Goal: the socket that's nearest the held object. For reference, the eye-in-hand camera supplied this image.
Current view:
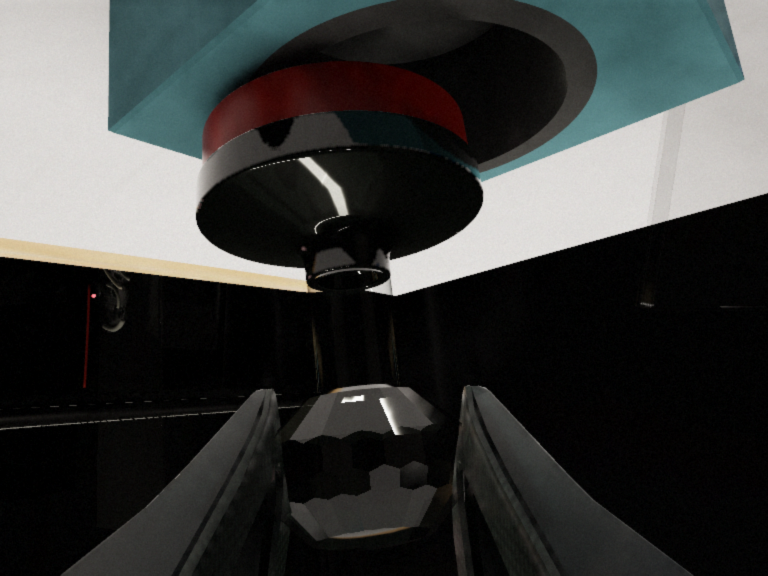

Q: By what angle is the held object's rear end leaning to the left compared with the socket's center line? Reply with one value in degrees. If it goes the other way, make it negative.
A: -1
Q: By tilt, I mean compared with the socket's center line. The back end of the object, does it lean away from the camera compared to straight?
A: No
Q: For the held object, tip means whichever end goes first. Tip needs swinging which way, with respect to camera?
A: Toward the camera.
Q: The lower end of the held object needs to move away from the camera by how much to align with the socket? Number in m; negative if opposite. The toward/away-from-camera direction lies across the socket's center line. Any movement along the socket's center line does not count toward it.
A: 0.0016
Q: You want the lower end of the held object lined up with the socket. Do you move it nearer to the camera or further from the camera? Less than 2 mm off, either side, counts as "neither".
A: neither
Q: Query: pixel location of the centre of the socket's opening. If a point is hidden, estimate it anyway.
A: [416, 119]
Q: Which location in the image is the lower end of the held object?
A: [336, 146]
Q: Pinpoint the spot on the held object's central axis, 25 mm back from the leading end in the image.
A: [347, 268]
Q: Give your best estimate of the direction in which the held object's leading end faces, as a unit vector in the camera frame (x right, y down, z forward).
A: [-0.11, -0.95, 0.28]
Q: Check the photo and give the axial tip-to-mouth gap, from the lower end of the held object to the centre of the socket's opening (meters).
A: 0.0047
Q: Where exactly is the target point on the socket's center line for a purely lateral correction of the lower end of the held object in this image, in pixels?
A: [419, 141]
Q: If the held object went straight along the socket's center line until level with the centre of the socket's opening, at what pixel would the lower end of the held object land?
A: [334, 124]
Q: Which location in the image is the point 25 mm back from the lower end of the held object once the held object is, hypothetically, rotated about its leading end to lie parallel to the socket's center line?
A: [346, 270]
